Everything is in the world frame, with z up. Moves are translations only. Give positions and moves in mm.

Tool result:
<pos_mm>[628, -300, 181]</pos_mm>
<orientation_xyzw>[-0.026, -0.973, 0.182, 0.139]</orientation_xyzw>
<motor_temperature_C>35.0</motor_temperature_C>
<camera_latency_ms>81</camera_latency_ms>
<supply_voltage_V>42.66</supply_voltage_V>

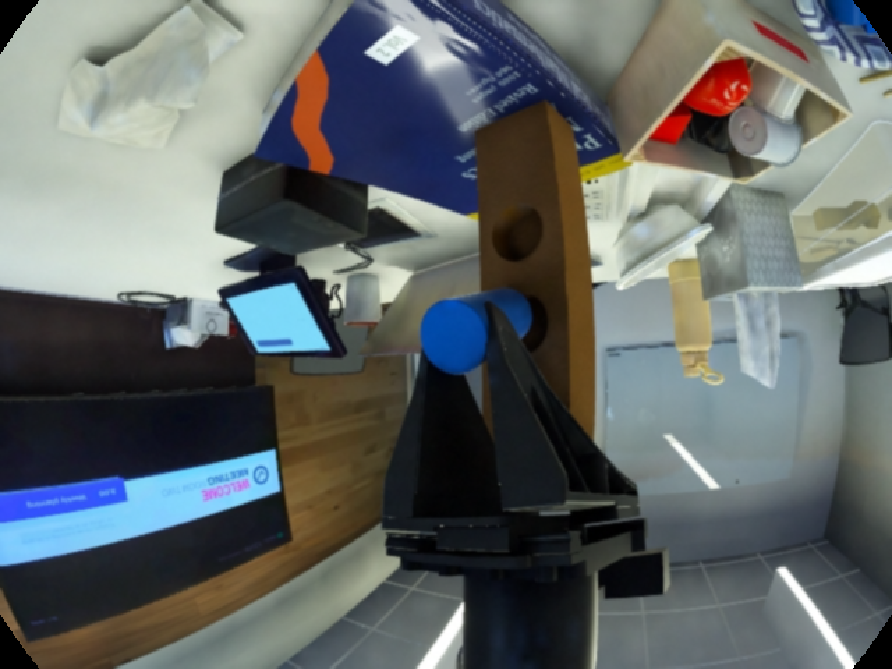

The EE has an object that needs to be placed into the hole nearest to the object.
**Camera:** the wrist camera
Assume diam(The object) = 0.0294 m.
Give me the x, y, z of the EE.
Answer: [628, -300, 181]
